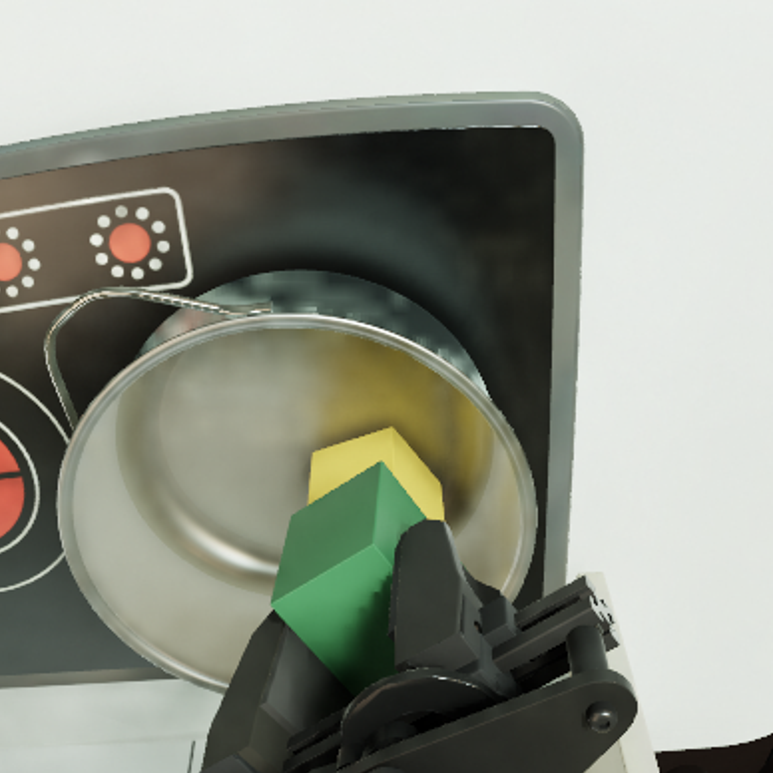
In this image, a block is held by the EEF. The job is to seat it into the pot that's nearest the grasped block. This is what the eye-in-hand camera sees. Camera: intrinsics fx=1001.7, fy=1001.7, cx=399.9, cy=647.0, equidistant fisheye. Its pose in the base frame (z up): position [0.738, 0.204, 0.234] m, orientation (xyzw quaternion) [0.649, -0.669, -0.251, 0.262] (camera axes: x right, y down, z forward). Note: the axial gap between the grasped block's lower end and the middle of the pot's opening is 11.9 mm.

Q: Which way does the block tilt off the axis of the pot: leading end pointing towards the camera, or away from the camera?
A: Away

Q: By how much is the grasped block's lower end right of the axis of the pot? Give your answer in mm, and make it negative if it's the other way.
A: 21.8

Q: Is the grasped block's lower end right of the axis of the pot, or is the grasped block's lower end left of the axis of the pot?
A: Right

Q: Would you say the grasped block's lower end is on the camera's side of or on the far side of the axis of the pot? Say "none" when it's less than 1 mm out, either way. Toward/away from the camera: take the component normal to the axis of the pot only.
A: Camera's side

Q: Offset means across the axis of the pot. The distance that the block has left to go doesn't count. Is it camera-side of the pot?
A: Yes.

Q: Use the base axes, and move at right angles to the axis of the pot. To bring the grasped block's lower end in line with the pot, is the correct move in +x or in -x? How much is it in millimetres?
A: -x, 5.1 mm

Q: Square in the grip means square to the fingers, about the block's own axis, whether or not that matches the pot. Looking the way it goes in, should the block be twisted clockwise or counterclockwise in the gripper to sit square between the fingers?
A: It should be twisted counterclockwise in the gripper.

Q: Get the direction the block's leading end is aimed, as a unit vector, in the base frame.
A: [-0.09, -0.05, -0.99]

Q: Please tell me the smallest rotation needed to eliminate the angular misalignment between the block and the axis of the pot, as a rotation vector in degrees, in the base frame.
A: [3, -5, 0]

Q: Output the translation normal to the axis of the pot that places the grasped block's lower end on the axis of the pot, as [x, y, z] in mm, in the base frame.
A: [-5.1, 22.4, 0.0]

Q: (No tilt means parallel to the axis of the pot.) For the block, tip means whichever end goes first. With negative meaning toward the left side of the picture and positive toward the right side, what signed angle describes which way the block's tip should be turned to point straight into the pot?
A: -3°

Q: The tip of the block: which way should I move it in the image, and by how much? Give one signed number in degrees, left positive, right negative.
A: 3°

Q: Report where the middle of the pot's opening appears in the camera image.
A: (294, 538)

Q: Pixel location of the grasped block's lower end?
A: (384, 547)

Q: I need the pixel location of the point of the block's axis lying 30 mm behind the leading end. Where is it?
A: (378, 622)

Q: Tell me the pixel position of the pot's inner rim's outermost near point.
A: (297, 327)

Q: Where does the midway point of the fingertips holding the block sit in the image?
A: (376, 598)

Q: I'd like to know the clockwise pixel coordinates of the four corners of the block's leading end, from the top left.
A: (289, 515), (381, 458), (475, 579), (386, 627)

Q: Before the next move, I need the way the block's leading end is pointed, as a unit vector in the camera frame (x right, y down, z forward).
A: [0.03, -0.61, 0.79]

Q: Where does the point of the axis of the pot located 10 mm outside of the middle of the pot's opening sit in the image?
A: (291, 563)

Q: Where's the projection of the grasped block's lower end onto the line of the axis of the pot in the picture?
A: (291, 567)

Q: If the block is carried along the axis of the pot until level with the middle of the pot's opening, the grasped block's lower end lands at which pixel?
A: (383, 518)
